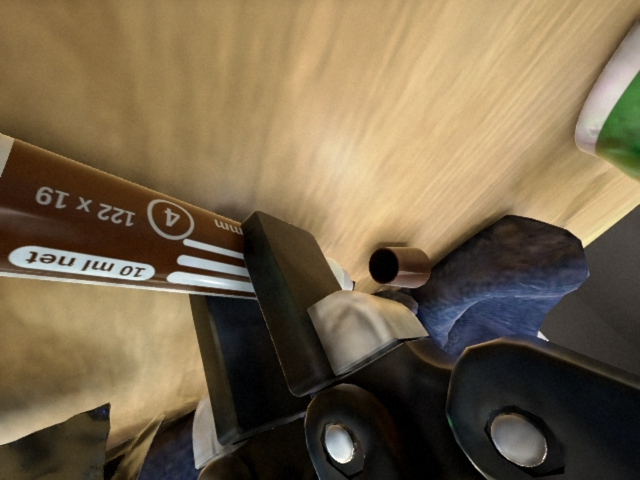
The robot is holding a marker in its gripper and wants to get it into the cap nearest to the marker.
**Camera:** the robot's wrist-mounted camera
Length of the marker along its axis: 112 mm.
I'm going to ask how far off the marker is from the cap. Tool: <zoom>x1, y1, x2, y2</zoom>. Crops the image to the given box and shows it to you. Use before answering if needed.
<zoom>290, 230, 430, 370</zoom>
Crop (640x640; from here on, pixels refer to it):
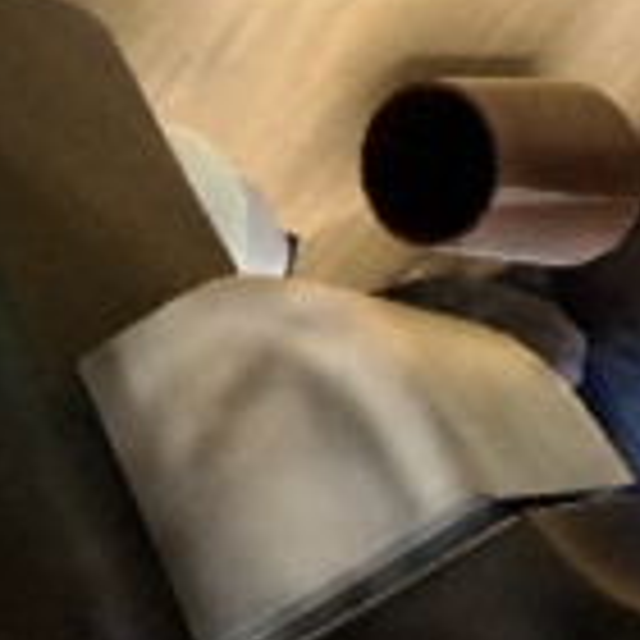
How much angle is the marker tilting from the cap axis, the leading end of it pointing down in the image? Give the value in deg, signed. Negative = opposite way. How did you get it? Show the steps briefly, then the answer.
Leading end at (293, 258)
10 mm back along its center line: (234, 243)
If it were straight, that would be at (214, 260)
The difference has a component of 17.1 px up in the image
At about 12.3 px/mm, that's 17.1 / 12.3 = 1.4 mm
Its rear end leans asin(1.4 / 10) = 8° that way, so its leading end points down in the image
So: 8
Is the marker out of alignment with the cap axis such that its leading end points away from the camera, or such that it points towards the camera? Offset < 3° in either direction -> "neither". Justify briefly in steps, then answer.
Leading end at (293, 258)
10 mm back along its center line: (234, 243)
If it were straight, that would be at (214, 260)
The difference has a component of 17.2 px towards the camera
At about 8.83 px/mm, that's 17.2 / 8.83 = 1.9 mm
Its rear end leans asin(1.9 / 10) = 11° that way, so its leading end points away from the camera
So: Away
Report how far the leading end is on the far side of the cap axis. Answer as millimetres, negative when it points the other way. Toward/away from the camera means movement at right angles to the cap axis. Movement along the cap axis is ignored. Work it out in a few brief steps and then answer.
Leading end at (293, 258), cap at (425, 163)
Gap along the axis ≈ 10.2 mm
Pushed straight in, it lands at (364, 256)
Its miss has a component of 62.5 px away from the camera
Scale that way ≈ 8.99 px/mm
Offset = 62.5 / 8.99 = 7.0 mm
So: 7.0
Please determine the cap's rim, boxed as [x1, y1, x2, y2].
[364, 87, 493, 241]
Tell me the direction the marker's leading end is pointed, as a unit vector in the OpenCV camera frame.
[0.58, 0.25, 0.77]
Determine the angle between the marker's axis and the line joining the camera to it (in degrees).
30°
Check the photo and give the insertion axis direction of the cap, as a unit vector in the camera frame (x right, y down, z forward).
[0.74, 0.10, 0.67]
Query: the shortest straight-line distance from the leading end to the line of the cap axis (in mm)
11.0 mm
